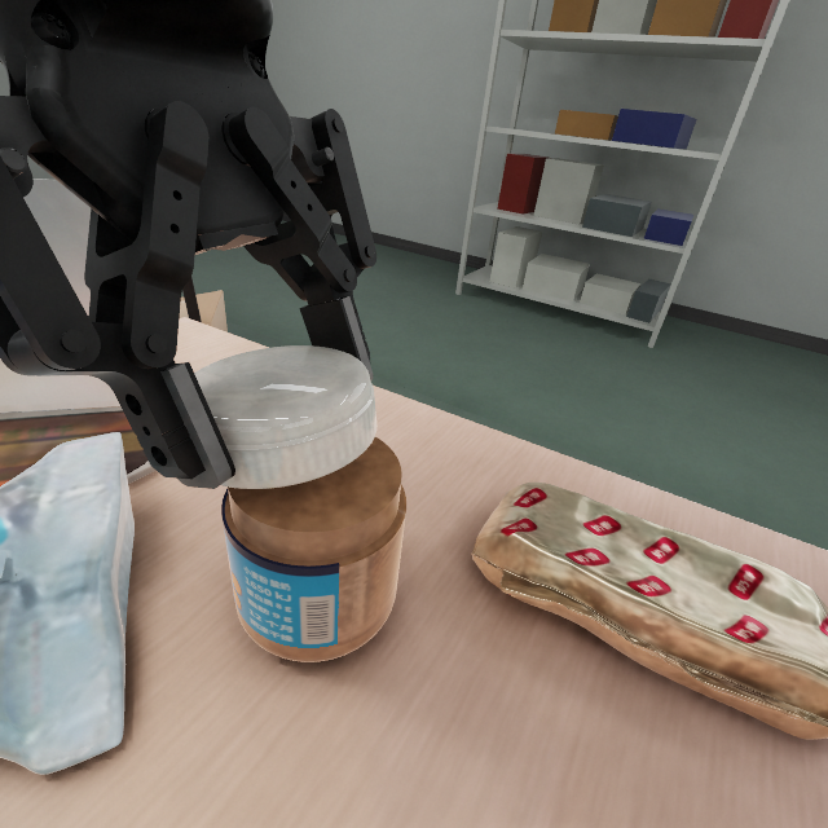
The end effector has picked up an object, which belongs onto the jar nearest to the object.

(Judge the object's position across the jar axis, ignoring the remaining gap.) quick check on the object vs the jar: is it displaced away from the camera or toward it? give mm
away from the camera, 15.3 mm
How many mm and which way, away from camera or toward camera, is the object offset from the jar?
15.3 mm away from the camera.
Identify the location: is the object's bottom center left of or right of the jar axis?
Left
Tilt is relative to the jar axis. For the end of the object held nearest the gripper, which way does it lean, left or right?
left
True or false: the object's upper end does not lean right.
true
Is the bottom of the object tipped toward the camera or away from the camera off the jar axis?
Toward
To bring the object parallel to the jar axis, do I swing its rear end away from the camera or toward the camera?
Toward
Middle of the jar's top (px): [317, 469]
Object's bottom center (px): [284, 434]
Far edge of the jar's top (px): [313, 422]
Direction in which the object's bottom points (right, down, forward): [0.04, 0.88, 0.47]
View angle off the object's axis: 61°
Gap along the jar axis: 5.7 mm
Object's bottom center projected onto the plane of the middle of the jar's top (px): [285, 446]
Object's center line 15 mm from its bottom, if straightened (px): [283, 400]
